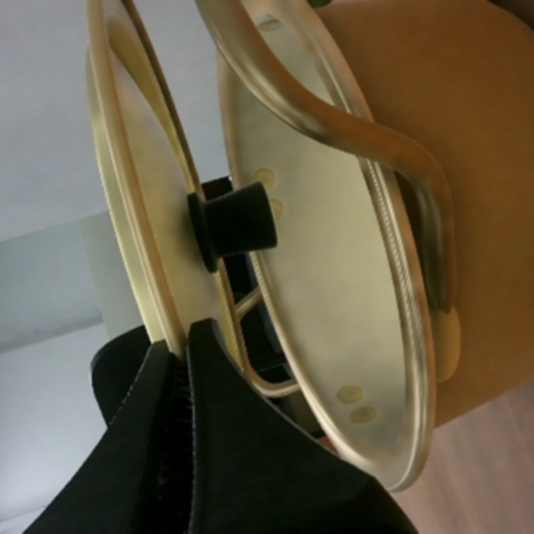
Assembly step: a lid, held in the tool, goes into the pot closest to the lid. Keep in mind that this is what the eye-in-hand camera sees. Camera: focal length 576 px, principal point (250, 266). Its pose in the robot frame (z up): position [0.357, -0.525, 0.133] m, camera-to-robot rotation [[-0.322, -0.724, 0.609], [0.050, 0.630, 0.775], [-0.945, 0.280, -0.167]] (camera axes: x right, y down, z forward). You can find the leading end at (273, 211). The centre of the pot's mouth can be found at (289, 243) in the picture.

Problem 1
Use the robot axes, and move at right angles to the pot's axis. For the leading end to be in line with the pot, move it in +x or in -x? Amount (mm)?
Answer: -x, 8.0 mm

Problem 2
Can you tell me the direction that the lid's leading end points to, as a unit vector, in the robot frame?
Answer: [-0.13, -0.14, -0.98]

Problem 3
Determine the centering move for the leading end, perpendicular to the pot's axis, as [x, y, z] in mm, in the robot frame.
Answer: [-8.0, 8.6, 0.0]

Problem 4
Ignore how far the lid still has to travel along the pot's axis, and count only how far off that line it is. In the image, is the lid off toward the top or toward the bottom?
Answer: Top

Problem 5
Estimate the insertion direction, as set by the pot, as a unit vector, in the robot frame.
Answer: [0.00, 0.00, -1.00]

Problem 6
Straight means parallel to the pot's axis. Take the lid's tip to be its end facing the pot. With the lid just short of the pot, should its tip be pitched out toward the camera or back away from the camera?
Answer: Back away from the camera
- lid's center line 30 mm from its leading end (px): (186, 235)
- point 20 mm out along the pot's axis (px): (233, 259)
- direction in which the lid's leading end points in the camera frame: [0.96, -0.27, -0.03]
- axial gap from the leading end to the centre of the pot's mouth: 2.8 mm
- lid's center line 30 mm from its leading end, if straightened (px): (186, 235)
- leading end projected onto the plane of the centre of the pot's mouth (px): (281, 209)
